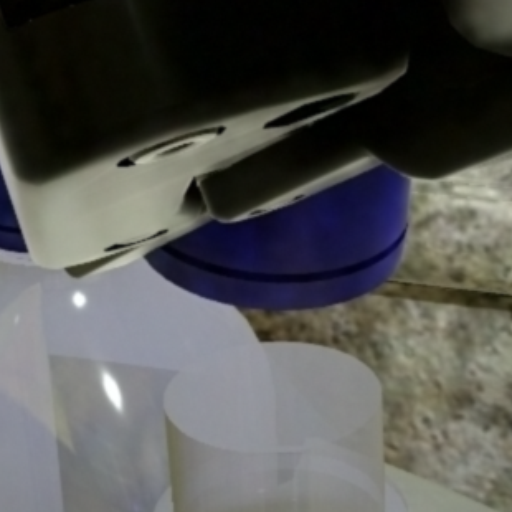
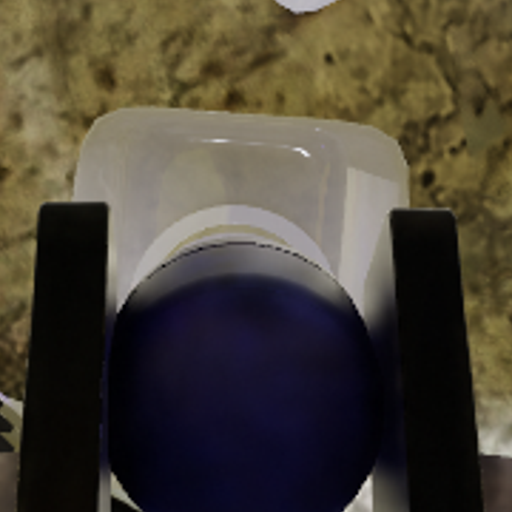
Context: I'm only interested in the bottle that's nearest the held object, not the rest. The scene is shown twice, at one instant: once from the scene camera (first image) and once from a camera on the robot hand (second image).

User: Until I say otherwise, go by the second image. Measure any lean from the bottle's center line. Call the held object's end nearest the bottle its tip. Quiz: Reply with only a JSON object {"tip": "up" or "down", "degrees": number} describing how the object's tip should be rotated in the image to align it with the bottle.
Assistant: {"tip": "down", "degrees": 9}

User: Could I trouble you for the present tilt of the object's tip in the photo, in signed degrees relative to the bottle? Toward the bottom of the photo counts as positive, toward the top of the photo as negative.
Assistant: -9°
